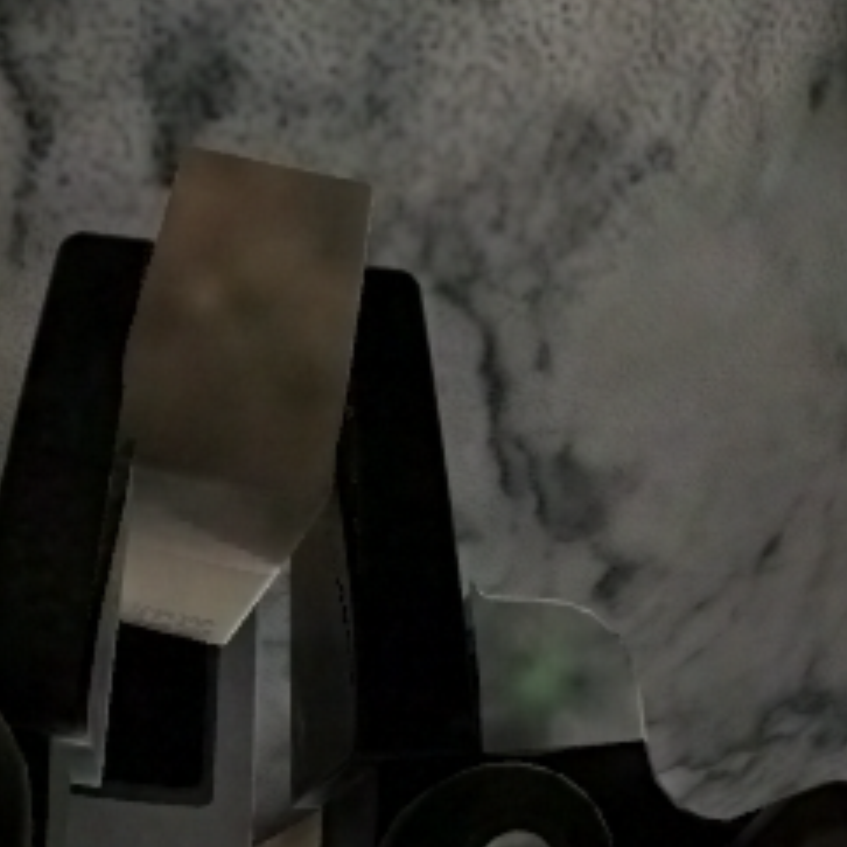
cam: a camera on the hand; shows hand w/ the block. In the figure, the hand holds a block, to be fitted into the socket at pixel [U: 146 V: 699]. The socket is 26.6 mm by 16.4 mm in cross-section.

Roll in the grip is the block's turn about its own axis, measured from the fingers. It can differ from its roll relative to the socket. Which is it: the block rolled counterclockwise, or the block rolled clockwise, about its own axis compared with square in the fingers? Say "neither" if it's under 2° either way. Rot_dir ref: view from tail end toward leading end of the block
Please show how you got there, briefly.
Across its leading end, its midline runs from (138, 539) to (243, 561)
Square in the fingers, that would run from (137, 545) to (244, 555)
So it's rolled about 8° clockwise
So: Clockwise
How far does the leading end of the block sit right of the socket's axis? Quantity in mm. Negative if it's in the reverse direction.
10.2
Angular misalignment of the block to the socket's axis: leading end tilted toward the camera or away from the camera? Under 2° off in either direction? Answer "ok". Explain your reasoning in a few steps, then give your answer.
Leading end at (190, 551)
50 mm back along its center line: (201, 437)
If it were straight, that would be at (168, 335)
The difference has a component of 98.0 px toward the camera
At about 8.68 px/mm, that's 98.0 / 8.68 = 11.3 mm
Its tail end leans asin(11.3 / 50) = 13° that way, so its leading end points away from the camera
So: Away
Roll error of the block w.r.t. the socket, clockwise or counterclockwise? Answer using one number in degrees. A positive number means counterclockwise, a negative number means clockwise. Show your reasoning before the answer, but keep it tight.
Across its leading end, its midline runs from (138, 539) to (243, 561)
Matched to the socket, that would run from (136, 546) to (244, 553)
So it's rolled about 9° clockwise
So: -9
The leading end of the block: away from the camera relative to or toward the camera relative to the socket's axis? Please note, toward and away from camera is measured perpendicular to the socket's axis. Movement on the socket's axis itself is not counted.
Away
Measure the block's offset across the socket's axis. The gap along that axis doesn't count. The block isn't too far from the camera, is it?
Yes, it is.
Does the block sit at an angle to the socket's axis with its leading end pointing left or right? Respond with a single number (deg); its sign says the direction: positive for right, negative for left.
-1
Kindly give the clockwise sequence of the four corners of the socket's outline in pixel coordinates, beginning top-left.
(98, 614), (208, 620), (200, 788), (80, 779)
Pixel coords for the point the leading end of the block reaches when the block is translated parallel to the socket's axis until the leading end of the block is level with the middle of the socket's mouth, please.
(195, 589)
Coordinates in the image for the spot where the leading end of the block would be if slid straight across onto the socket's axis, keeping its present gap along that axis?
(136, 670)
